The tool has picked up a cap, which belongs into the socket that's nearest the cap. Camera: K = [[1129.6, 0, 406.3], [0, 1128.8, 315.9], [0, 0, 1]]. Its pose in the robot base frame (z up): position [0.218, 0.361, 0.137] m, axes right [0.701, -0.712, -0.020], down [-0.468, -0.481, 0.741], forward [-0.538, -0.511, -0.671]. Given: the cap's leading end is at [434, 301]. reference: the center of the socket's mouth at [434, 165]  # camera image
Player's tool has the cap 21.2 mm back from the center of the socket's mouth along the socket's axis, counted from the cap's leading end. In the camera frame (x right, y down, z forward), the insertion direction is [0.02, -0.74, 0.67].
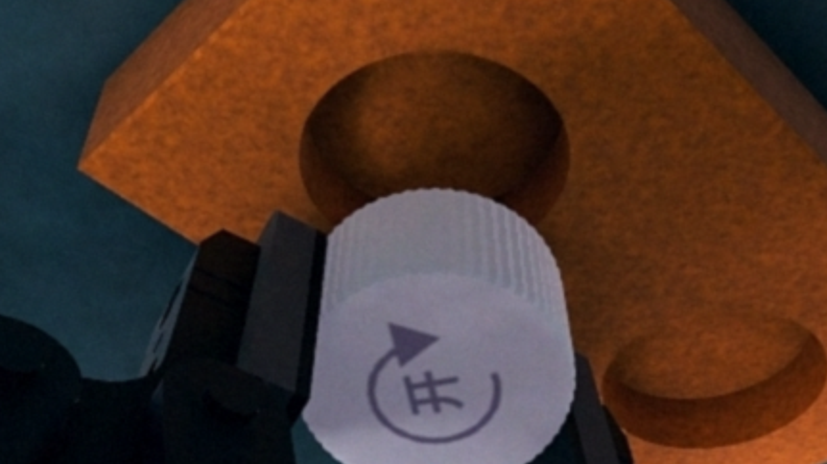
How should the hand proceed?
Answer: Tilt the cap's back end 14° farther from the camera, pivoting on its leading end. Shift the cap 4.0 mm closer to the camera. Then slide it straight in.

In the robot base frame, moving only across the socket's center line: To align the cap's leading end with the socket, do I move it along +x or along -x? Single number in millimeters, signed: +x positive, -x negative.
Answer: 2.8

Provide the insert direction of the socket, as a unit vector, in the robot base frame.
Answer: [0.00, 0.00, -1.00]

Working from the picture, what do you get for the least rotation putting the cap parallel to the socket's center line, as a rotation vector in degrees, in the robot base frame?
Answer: [10, -10, 0]

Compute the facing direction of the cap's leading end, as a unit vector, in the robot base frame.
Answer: [-0.17, -0.17, -0.97]
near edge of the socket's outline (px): [434, 50]
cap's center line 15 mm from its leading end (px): [434, 373]
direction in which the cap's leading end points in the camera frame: [0.02, -0.55, 0.83]
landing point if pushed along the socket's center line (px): [434, 187]
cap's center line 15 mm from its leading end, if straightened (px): [433, 396]
